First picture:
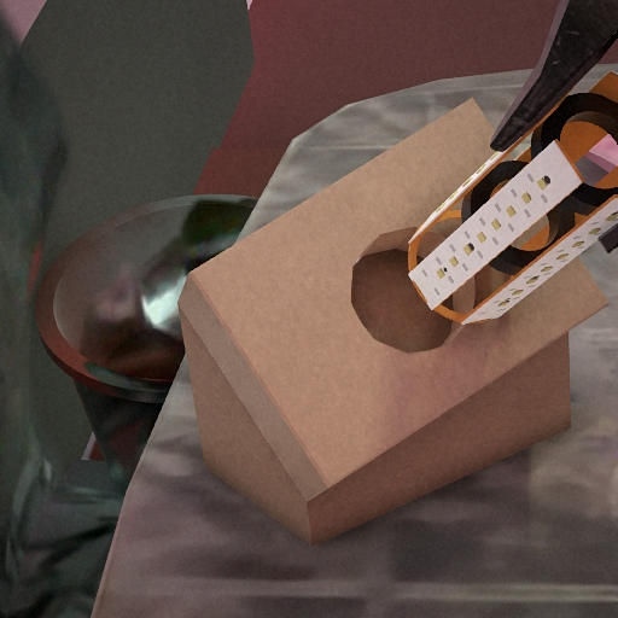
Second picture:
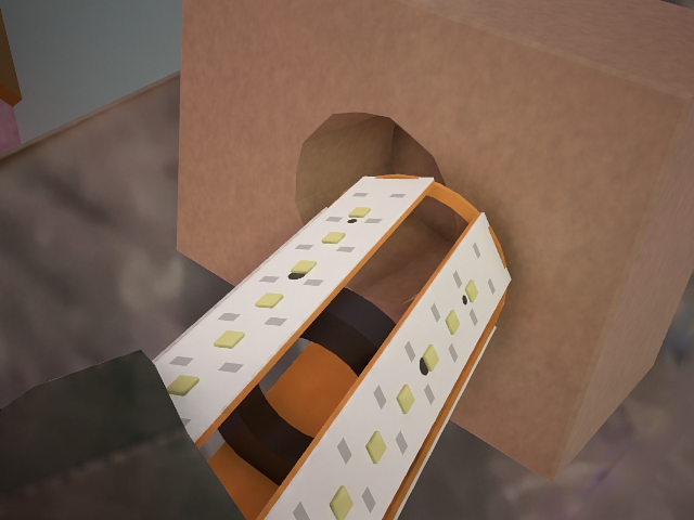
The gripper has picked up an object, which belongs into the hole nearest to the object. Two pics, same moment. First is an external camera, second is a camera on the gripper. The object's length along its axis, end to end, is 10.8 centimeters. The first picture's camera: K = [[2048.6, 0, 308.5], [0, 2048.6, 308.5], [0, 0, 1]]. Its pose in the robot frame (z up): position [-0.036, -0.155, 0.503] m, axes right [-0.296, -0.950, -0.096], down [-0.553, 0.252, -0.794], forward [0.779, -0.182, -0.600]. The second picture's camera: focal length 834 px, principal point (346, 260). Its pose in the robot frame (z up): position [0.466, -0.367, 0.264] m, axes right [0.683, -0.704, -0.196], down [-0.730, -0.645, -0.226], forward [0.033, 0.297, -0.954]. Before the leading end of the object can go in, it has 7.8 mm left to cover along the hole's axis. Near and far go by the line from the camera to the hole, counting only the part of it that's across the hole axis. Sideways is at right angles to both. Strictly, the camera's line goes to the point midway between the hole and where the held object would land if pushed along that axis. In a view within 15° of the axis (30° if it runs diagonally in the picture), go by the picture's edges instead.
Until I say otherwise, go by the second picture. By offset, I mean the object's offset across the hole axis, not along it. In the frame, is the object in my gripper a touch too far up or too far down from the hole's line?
down
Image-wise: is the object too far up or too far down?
Too far down
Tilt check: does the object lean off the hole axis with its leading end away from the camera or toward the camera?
away
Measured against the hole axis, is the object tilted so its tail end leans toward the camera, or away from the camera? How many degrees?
toward, 12°
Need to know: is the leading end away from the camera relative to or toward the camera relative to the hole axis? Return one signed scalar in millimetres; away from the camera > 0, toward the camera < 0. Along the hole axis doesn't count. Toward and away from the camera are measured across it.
-9
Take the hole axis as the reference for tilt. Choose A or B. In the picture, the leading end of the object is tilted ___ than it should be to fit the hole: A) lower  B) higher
B
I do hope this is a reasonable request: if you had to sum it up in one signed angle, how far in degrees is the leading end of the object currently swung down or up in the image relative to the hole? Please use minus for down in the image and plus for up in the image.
+10°
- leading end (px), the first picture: (463, 267)
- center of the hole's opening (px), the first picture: (413, 289)
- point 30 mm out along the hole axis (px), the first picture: (430, 272)
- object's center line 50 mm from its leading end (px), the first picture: (527, 210)
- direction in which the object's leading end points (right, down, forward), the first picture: [-0.33, 0.33, 0.89]
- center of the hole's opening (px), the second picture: (369, 210)
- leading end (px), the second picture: (408, 268)
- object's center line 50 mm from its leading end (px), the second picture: (292, 416)
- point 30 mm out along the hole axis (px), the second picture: (270, 260)
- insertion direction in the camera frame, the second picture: [0.63, -0.35, 0.70]
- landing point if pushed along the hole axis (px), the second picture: (430, 255)
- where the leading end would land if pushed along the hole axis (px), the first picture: (458, 271)
